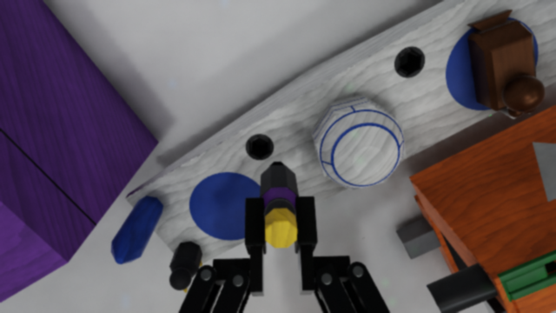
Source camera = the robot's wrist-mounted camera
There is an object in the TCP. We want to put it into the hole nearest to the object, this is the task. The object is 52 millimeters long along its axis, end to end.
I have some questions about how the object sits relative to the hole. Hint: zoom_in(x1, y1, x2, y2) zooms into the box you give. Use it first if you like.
zoom_in(220, 120, 320, 220)
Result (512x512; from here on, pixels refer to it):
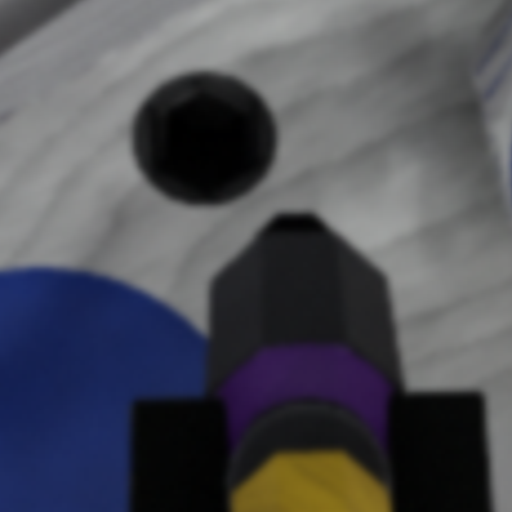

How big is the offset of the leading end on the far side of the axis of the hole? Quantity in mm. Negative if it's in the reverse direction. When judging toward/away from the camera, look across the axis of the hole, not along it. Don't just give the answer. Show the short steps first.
Leading end at (295, 240), hole at (204, 139)
Gap along the axis ≈ 20.4 mm
Pushed straight in, it lands at (289, 150)
Its miss has a component of 11.5 px away from the camera
Scale that way ≈ 9.58 px/mm
Offset = 11.5 / 9.58 = 1.2 mm
Answer: +1.2
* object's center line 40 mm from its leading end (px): (309, 487)
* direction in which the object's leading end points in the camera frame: [-0.02, -0.38, 0.92]
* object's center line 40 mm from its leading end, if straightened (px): (312, 495)
